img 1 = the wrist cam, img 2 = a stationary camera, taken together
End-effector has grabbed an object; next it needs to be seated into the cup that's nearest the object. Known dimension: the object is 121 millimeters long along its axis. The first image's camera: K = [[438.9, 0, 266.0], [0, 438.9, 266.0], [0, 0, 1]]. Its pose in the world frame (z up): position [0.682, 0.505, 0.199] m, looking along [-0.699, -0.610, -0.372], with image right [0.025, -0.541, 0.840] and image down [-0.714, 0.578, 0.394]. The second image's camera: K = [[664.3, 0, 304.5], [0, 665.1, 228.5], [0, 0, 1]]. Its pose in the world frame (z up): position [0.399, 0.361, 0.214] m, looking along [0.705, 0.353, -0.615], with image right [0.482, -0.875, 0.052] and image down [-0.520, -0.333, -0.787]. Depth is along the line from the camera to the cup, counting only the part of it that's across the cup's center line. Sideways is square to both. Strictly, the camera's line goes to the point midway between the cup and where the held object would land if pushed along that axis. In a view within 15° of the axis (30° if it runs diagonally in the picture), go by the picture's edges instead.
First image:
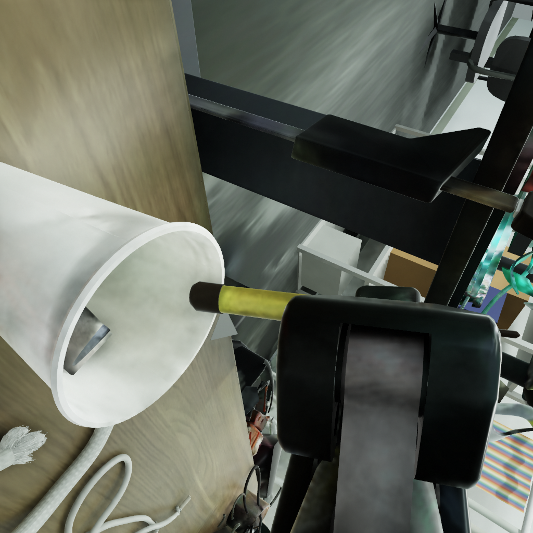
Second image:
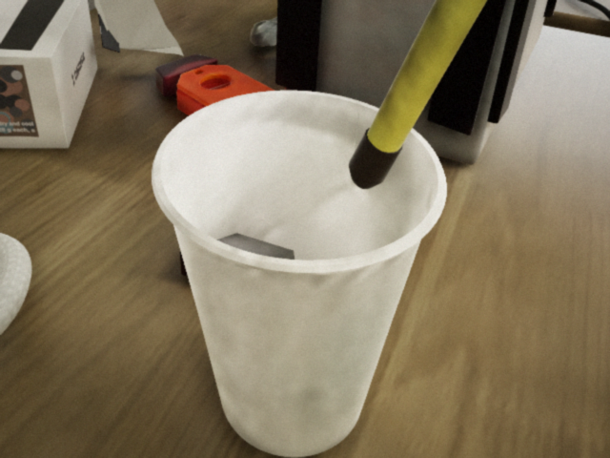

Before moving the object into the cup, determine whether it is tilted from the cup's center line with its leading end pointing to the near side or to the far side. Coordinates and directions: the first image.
Near side
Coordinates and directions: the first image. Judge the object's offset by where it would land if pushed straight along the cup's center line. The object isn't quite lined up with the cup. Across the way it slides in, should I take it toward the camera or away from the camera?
toward
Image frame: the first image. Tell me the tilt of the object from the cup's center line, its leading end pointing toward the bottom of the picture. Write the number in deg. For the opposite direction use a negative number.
18
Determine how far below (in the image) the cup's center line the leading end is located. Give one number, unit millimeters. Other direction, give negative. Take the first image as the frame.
-18.2
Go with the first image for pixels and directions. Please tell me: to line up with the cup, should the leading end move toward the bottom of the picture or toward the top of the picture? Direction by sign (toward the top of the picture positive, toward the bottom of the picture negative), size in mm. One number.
-18.2
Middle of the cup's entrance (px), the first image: [156, 328]
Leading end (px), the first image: [193, 296]
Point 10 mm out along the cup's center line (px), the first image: [175, 340]
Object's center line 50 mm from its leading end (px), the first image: [312, 314]
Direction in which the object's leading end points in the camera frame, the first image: [-0.96, -0.12, 0.25]
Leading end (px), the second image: [362, 178]
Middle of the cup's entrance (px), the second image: [298, 164]
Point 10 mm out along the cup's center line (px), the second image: [299, 134]
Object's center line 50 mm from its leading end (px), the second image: [450, 18]
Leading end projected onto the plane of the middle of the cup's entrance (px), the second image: [362, 183]
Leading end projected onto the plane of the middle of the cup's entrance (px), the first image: [189, 294]
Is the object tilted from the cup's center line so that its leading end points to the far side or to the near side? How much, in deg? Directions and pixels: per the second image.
Far side, 1°
